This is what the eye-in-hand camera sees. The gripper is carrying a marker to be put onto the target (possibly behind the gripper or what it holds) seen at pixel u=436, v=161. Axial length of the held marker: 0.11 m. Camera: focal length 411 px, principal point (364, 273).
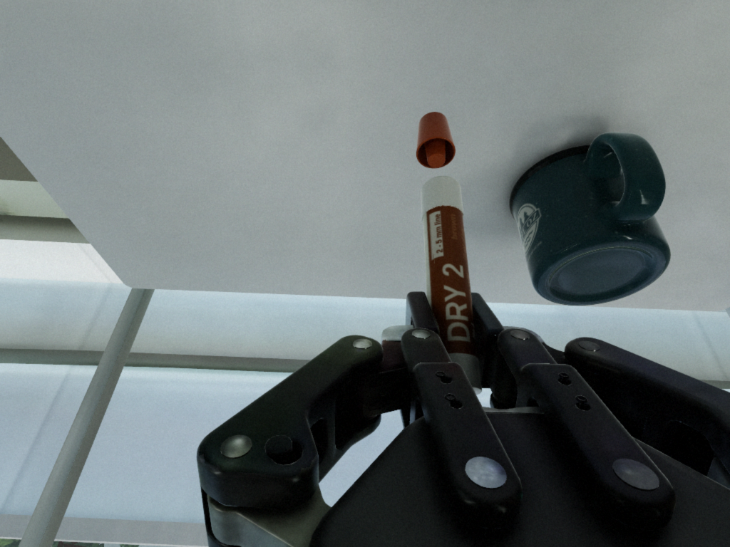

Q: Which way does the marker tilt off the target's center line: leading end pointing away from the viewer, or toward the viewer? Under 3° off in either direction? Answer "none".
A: Toward

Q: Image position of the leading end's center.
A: (440, 188)

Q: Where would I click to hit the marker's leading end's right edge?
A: (460, 185)

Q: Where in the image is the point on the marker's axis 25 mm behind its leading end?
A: (444, 233)

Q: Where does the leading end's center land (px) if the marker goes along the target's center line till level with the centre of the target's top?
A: (437, 161)

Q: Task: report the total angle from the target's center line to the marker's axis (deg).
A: 5°
